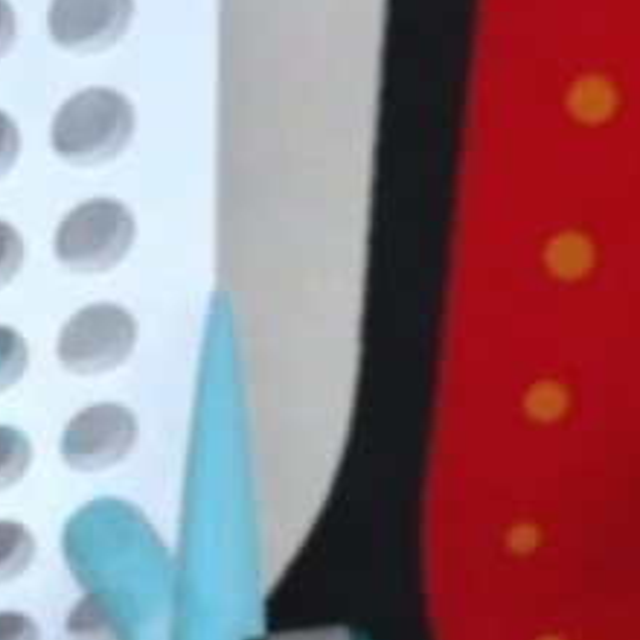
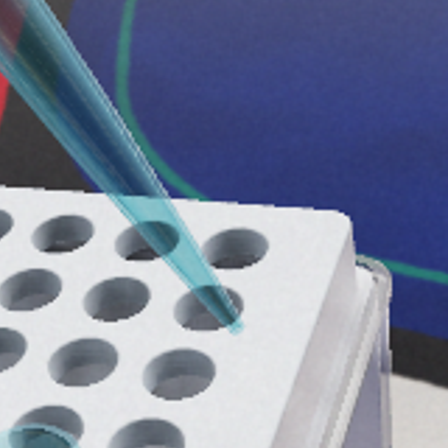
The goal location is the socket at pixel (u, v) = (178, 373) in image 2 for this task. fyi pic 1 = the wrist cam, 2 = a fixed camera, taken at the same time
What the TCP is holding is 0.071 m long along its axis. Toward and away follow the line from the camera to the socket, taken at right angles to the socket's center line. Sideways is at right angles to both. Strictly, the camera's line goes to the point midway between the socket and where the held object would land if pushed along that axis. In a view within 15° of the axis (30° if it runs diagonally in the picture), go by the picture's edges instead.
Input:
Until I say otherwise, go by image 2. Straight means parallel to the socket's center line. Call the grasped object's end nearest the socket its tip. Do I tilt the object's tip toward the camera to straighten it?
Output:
No.
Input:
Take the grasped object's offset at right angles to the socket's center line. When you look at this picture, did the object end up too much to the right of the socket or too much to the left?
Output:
right
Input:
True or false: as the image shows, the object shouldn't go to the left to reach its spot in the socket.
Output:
False
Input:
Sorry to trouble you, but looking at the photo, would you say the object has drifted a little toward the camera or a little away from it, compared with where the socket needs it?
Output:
toward
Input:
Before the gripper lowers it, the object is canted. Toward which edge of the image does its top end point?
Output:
Left
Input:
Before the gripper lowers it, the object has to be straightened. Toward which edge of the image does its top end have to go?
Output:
Right
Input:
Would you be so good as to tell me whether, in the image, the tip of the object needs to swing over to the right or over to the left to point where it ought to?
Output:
It needs to swing 24° over to the left.
